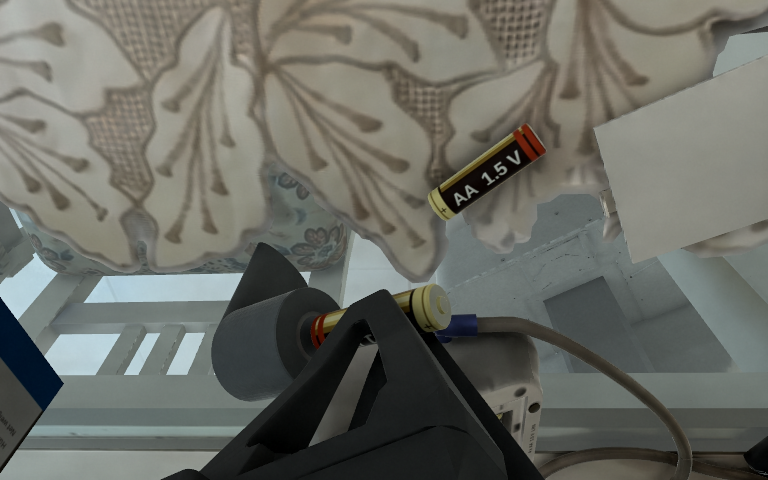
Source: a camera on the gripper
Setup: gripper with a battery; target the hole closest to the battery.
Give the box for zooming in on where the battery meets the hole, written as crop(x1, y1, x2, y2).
crop(260, 240, 480, 460)
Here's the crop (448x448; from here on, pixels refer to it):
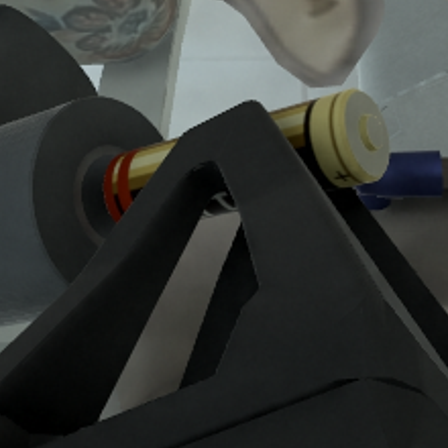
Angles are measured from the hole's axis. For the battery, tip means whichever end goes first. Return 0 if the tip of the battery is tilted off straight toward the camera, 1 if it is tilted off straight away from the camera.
0
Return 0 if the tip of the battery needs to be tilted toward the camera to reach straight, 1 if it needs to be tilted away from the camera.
1
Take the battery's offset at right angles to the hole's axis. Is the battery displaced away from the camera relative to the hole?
Yes
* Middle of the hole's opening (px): [114, 198]
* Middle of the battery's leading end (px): [128, 193]
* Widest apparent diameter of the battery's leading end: 82 px
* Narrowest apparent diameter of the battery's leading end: 54 px
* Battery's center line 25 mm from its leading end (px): [241, 165]
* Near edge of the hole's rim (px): [82, 206]
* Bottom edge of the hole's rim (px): [124, 241]
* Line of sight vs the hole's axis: 45°
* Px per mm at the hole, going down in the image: 5.8
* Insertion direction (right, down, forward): [-0.77, 0.29, 0.57]
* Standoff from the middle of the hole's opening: 1 mm
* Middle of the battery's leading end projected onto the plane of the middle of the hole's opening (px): [122, 194]
